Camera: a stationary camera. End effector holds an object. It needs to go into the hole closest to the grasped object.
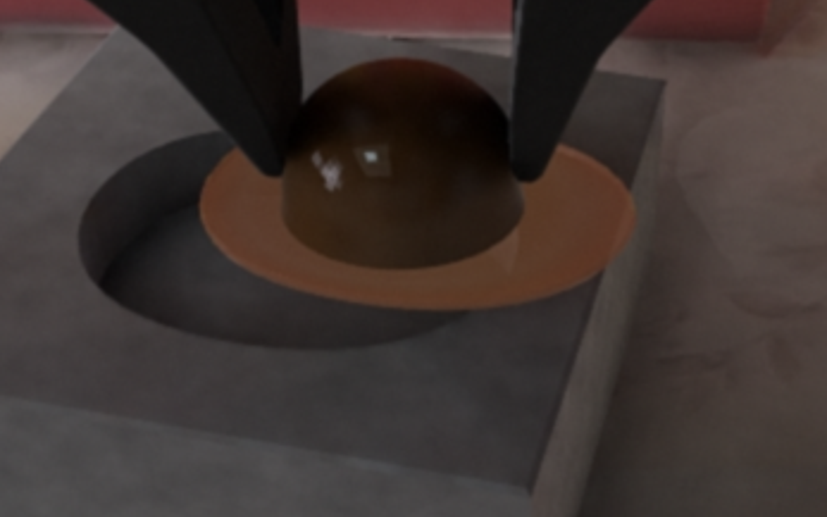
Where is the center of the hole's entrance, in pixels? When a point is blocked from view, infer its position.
[302, 226]
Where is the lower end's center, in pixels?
[420, 204]
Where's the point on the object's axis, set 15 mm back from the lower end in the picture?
[416, 88]
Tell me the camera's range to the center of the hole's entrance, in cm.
18.5 cm
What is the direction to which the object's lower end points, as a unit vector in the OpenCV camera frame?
[-0.06, 0.80, 0.59]
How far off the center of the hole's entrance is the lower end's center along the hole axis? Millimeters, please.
4.2 mm
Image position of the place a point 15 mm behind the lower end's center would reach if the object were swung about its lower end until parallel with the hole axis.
[415, 93]
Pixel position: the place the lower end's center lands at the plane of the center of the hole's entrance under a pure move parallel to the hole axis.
[422, 232]
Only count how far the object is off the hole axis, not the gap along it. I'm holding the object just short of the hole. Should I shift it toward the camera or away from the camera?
I should shift it away from the camera.
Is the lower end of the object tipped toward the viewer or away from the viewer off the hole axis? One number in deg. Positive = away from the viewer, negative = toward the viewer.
-5
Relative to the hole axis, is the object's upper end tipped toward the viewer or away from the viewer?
away
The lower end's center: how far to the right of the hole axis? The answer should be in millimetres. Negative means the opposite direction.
+13.7
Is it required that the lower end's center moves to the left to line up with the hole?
yes
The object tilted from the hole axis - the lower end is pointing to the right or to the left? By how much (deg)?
left, 1°
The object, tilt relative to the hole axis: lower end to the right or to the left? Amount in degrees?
left, 1°
